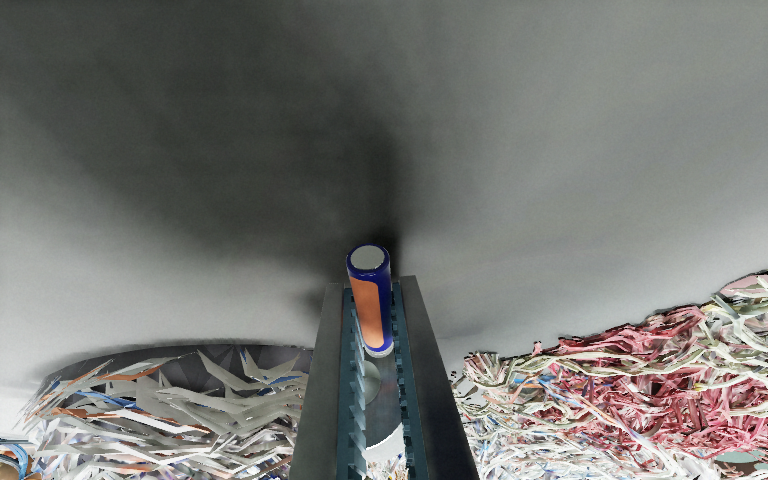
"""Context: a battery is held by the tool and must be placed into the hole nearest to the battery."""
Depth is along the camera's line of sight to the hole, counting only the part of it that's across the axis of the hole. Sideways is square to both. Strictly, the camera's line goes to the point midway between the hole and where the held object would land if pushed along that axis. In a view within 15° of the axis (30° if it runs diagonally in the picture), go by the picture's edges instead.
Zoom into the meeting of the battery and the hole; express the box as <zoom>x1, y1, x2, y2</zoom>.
<zoom>290, 280, 490, 480</zoom>
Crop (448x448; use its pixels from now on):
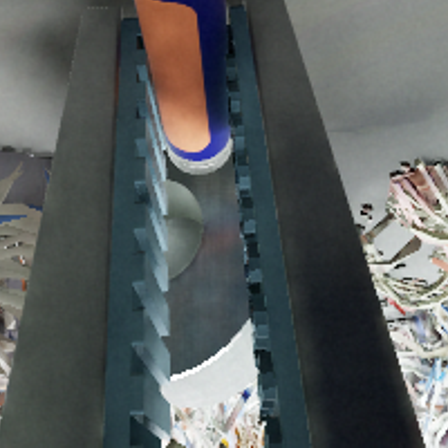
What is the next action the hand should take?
Tilt the battery's rear end 5° left, pivoting on its leading end. Shift the battery 10.9 mm left and 7.0 mm to the near side. Then guide it straight in.
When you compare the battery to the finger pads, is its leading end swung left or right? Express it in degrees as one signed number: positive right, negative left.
0
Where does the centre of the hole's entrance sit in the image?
[156, 228]
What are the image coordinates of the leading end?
[200, 145]
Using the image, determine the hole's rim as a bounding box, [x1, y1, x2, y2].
[111, 179, 203, 283]
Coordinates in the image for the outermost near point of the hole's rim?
[176, 275]
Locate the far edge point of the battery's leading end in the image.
[186, 118]
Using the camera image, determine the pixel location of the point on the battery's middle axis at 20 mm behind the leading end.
[190, 76]
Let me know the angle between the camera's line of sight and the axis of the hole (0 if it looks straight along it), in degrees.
20°
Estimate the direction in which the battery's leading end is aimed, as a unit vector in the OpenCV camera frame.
[0.05, 0.74, 0.67]
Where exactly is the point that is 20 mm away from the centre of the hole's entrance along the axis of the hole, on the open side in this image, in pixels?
[124, 177]
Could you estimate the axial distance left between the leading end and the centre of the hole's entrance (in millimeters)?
1.0 mm
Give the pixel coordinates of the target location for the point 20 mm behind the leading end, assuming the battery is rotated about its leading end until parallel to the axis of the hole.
[178, 83]
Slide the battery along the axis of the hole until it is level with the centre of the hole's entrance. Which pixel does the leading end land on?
[201, 148]
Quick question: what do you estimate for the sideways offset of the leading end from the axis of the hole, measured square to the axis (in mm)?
12.9 mm
